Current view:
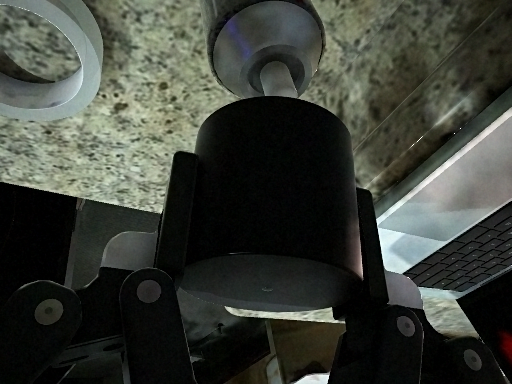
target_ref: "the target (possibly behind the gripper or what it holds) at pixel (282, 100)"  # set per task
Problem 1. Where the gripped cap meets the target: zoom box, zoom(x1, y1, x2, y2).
zoom(150, 70, 420, 340)
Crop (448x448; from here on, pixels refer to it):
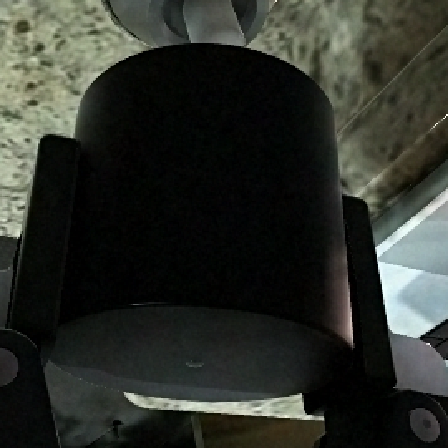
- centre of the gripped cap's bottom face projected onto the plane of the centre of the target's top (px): (182, 49)
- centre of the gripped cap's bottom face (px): (204, 133)
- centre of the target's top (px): (220, 50)
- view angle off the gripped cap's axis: 53.3°
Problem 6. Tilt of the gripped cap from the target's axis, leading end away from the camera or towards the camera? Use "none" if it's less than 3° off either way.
towards
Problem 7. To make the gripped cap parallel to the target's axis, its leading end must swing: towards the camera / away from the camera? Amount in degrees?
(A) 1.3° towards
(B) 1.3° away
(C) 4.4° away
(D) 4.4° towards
C
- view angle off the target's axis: 40.5°
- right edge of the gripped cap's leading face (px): (335, 120)
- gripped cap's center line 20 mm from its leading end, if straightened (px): (225, 211)
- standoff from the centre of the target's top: 27 mm
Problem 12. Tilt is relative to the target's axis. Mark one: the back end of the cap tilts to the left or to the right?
left
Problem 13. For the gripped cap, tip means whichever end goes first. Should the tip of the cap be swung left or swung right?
It should be swung left.
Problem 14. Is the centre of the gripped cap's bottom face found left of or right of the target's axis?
left
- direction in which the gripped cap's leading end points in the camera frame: [0.06, -0.86, 0.51]
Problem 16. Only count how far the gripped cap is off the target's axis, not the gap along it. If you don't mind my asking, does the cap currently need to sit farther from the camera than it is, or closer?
farther
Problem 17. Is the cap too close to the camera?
Yes.
